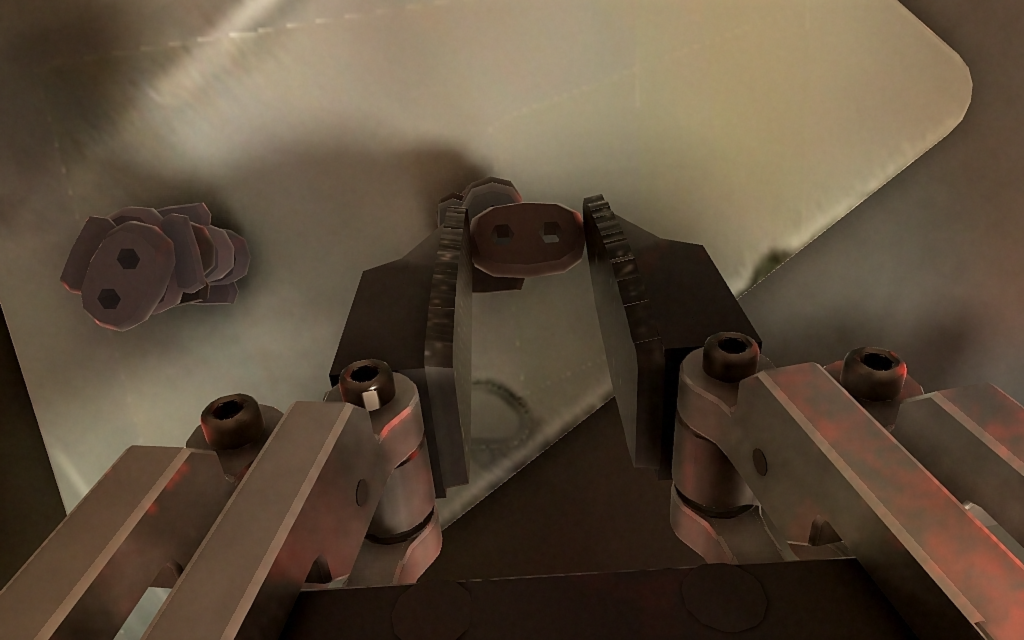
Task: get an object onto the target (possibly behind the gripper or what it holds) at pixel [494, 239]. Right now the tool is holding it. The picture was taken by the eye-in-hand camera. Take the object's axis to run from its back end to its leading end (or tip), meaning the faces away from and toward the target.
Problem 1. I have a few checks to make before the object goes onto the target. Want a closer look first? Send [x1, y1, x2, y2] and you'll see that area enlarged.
[390, 130, 630, 370]
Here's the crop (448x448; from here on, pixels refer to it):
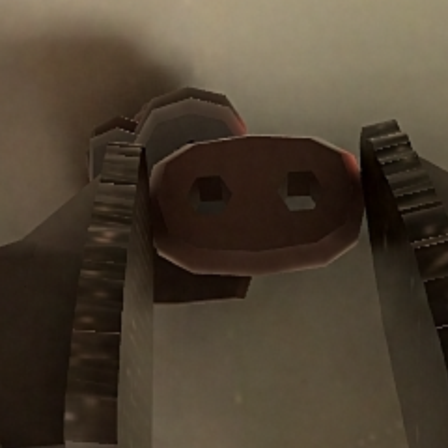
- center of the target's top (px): [194, 203]
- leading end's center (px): [256, 216]
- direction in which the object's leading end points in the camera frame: [0.04, 0.23, 0.97]
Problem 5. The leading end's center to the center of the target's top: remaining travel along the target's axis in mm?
Hard to tell when looking along the axis: roughly 0 to 11 mm. A side view would help.
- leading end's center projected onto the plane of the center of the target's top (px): [254, 212]
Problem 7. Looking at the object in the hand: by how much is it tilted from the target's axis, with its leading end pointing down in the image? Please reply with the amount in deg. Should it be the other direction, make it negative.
24
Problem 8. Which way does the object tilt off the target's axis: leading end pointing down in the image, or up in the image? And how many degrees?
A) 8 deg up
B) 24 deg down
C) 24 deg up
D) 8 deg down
B
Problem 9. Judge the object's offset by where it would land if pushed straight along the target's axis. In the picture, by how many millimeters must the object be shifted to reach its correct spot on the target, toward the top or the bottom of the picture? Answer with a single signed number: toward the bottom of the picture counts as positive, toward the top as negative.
-0.9 mm
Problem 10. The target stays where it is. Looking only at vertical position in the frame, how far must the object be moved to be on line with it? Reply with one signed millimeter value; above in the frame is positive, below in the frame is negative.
+0.9 mm
